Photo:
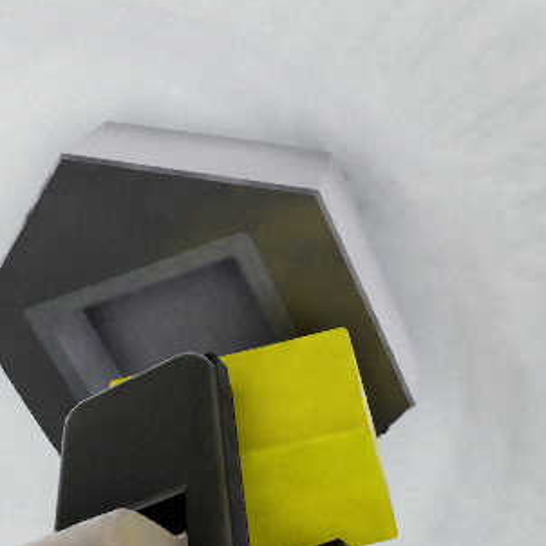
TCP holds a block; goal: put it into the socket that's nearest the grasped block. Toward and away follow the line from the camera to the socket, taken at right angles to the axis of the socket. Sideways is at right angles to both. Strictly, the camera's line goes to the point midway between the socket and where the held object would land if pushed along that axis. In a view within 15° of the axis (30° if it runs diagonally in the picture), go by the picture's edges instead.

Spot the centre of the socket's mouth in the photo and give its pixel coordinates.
[176, 366]
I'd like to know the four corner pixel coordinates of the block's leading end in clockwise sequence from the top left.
[108, 378], [345, 323], [378, 443], [174, 487]
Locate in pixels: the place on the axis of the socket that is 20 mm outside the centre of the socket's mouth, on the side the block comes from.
[133, 446]
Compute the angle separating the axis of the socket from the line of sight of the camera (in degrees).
39
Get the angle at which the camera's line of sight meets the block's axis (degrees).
49
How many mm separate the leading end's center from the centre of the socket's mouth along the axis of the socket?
11 mm
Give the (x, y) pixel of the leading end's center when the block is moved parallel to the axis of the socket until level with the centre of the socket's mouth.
[265, 373]
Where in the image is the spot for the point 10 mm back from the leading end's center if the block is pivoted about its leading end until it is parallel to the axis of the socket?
[235, 461]
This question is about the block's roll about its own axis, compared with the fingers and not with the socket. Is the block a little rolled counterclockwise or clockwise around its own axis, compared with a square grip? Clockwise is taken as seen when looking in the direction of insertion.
clockwise
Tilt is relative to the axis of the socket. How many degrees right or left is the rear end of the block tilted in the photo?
18° right.
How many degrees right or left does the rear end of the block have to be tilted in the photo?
18° left.
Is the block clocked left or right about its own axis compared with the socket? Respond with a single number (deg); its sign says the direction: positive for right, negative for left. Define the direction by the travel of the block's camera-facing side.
11
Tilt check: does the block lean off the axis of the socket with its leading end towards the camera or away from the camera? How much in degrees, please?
6° towards
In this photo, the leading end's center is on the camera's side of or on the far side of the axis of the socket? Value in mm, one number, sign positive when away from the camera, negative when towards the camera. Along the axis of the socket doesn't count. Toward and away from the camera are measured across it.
-6
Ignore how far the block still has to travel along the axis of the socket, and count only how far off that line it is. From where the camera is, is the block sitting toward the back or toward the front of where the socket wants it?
front
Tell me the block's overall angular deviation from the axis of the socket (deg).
19
